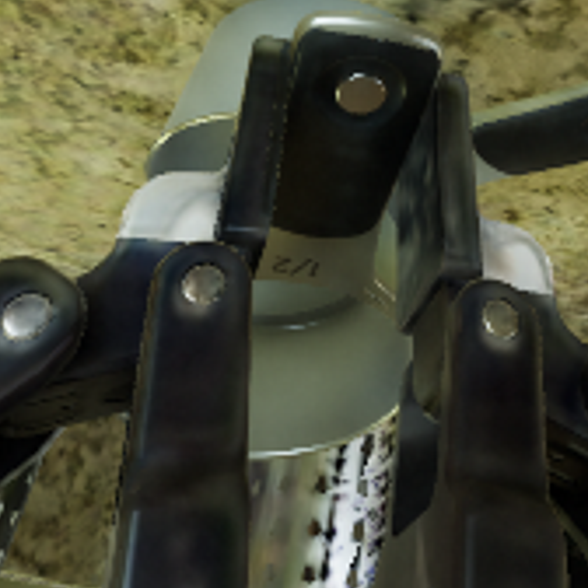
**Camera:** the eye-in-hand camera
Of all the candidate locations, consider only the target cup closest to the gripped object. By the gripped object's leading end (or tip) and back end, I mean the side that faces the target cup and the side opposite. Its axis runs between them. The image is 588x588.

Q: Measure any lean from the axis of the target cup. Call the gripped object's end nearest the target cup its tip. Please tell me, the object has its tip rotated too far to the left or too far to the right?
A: Too far to the left.
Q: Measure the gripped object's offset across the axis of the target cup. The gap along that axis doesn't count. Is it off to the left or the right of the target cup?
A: left
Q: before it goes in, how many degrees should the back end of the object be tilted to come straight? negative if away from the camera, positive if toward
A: -14°
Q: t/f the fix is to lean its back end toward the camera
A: false
